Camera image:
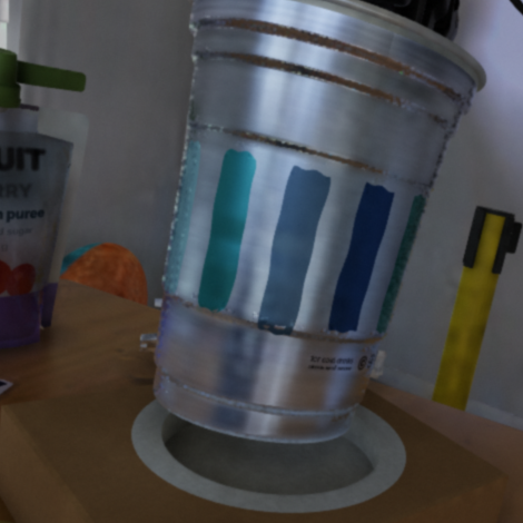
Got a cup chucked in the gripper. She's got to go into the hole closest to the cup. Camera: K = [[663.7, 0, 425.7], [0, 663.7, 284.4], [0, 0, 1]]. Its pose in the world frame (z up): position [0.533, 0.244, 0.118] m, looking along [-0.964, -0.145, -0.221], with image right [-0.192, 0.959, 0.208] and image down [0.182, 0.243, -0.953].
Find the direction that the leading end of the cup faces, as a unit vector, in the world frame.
[0.15, -0.01, -0.99]
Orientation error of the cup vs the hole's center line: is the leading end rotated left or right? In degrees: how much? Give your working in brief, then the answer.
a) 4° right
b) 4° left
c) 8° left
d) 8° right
Leading end at (255, 406)
50 mm back along its center line: (289, 261)
If it were straight, that would be at (278, 263)
The difference has a component of 10.0 px right
At about 3.15 px/mm, that's 10.0 / 3.15 = 3.2 mm
Its back end leans asin(3.2 / 50) = 4° that way, so its leading end points left
Answer: b
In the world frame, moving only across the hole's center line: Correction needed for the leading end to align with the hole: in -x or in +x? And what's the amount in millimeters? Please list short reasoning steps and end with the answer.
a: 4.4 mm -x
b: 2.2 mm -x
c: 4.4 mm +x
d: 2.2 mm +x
Move right ≈ 8.3 mm, along [-0.35, 0.94, 0.00]
Move away from the camera ≈ -5.4 mm, along [-0.94, -0.35, 0.00]
x: 8.3 × -0.35 + -5.4 × -0.94 = 2.2 mm
Answer: d
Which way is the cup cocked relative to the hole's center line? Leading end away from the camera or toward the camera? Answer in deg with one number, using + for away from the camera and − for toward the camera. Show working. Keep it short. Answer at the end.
Leading end at (255, 406)
50 mm back along its center line: (289, 261)
If it were straight, that would be at (278, 263)
The difference has a component of 4.9 px away from the camera
At about 0.7 px/mm, that's 4.9 / 0.7 = 7.0 mm
Its back end leans asin(7.0 / 50) = 8° that way, so its leading end points toward the camera
Answer: -8
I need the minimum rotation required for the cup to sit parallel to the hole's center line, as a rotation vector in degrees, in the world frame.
[1, 9, 0]
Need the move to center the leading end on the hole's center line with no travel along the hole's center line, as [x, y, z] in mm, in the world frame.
[2.2, 9.6, 0.0]
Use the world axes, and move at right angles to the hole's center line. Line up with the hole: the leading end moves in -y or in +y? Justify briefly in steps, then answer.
Move right ≈ 8.3 mm, along [-0.35, 0.94, 0.00]
Move away from the camera ≈ -5.4 mm, along [-0.94, -0.35, 0.00]
y: 8.3 × 0.94 + -5.4 × -0.35 = 9.7 mm
Answer: +y
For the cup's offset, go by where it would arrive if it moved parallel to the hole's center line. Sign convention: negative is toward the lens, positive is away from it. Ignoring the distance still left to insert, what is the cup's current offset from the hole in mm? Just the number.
5.4
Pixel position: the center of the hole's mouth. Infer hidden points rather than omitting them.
(275, 434)
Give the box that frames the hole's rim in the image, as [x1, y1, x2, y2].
[162, 388, 381, 494]
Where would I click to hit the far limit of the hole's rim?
(281, 390)
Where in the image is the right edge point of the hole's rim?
(380, 446)
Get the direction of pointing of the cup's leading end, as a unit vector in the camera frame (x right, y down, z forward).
[-0.25, 0.97, 0.07]
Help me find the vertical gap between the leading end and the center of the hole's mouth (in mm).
6.6 mm
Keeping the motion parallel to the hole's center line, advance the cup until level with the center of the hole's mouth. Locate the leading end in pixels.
(252, 424)
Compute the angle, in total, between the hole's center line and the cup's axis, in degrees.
9°
